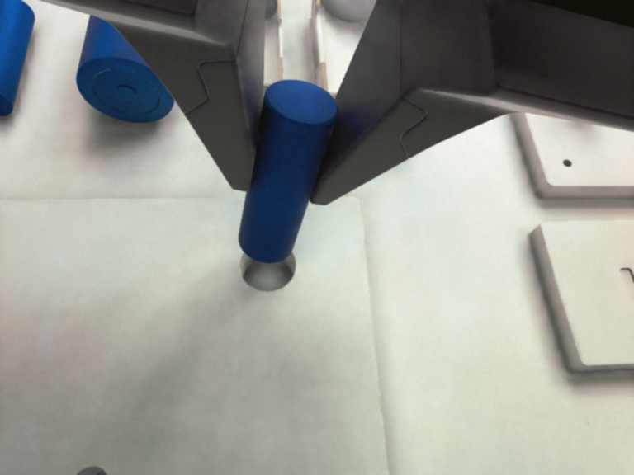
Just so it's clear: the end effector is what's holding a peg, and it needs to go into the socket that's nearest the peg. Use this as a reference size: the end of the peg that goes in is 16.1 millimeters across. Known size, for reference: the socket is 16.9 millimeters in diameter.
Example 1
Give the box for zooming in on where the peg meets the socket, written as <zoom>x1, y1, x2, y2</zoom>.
<zoom>140, 90, 400, 350</zoom>
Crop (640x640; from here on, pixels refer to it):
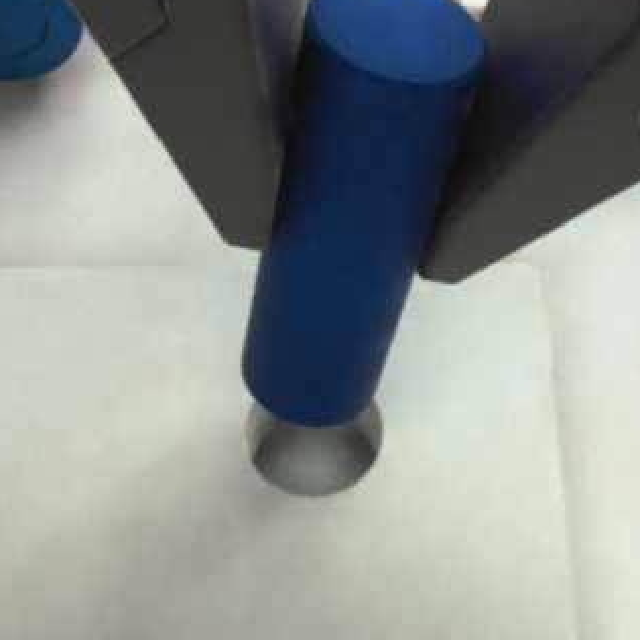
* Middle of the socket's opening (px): (313, 431)
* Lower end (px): (309, 373)
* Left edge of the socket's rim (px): (243, 434)
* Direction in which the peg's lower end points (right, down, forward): [-0.23, 0.61, 0.76]
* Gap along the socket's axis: 12.7 mm
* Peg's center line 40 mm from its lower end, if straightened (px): (301, 168)
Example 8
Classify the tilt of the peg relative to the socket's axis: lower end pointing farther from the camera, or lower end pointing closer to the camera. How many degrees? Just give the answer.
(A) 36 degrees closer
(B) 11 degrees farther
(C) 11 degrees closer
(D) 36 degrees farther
C
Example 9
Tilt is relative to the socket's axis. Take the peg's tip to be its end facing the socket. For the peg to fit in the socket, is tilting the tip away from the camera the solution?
Yes
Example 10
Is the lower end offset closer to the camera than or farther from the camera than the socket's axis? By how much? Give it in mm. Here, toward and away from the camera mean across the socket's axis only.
Farther, 1.8 mm
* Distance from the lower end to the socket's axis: 1.8 mm
